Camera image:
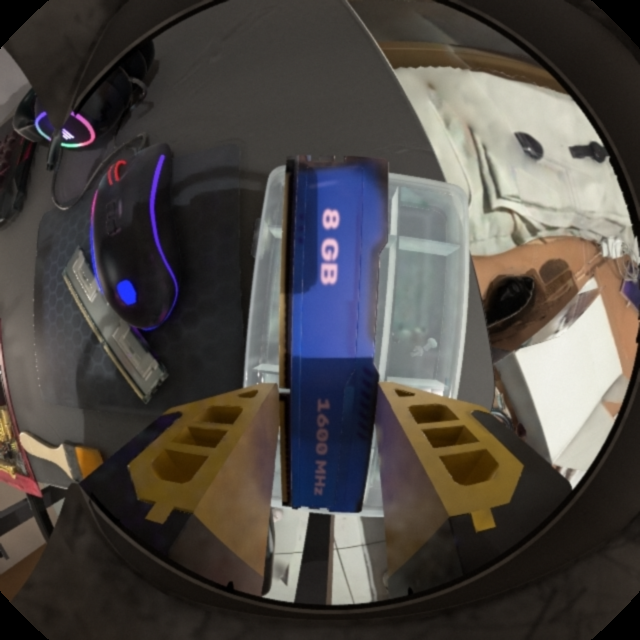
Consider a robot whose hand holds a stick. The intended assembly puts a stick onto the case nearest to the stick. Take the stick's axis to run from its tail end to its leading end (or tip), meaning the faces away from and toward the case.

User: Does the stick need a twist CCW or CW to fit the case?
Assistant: It needs a 3° twist CW.
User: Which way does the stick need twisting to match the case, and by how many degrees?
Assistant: Clockwise, 3°
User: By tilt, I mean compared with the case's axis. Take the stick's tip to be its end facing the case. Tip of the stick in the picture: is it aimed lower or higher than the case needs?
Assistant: higher
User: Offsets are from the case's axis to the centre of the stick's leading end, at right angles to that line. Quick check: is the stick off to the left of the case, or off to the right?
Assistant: It's off to the left.
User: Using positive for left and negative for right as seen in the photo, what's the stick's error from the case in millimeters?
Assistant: +8.3 mm
